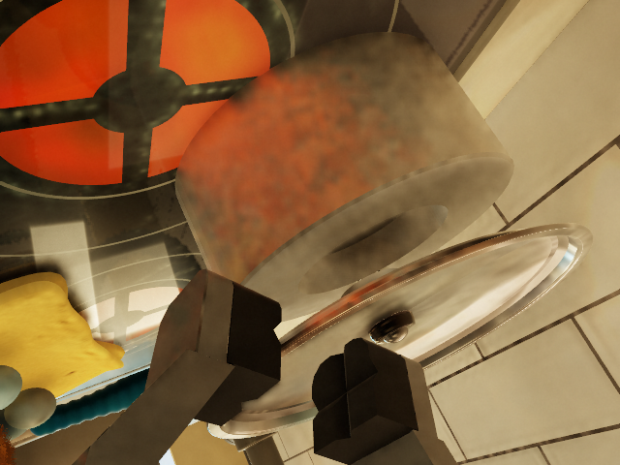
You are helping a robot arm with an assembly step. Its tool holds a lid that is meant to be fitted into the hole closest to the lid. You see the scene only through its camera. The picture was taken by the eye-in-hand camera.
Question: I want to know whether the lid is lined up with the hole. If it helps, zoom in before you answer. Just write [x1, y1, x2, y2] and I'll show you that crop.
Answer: [210, 70, 570, 430]
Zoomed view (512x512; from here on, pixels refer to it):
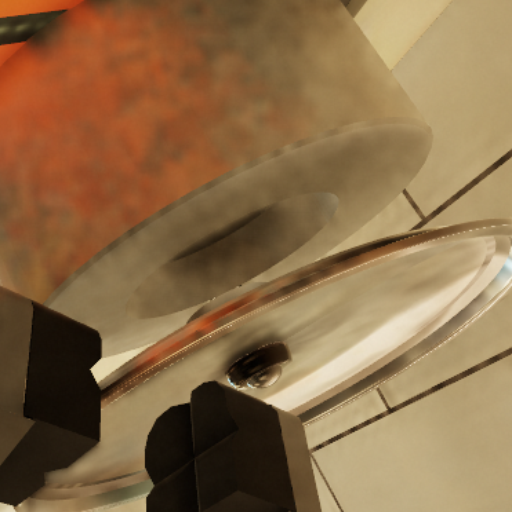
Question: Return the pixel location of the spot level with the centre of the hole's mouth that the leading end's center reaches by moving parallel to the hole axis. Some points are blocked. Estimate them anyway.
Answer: (211, 275)
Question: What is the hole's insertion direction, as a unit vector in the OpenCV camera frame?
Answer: [-0.43, -0.84, 0.33]
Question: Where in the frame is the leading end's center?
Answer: (229, 308)
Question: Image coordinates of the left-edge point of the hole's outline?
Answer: (129, 316)
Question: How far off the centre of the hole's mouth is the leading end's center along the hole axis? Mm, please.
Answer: 7 mm
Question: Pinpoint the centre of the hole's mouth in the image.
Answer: (232, 260)
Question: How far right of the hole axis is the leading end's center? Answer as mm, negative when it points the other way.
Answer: -5
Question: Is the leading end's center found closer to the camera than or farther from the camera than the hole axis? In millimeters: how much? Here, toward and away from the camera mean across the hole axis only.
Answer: farther, 2 mm
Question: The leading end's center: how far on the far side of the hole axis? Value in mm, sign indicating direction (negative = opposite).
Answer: 2
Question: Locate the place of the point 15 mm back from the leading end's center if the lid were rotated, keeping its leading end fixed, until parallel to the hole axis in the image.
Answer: (271, 386)
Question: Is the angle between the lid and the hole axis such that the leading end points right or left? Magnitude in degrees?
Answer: 0°
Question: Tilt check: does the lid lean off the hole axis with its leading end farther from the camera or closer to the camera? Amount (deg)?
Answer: farther, 7°
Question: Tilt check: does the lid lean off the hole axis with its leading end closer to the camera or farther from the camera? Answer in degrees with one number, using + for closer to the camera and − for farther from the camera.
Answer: -7
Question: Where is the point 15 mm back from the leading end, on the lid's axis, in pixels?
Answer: (270, 385)
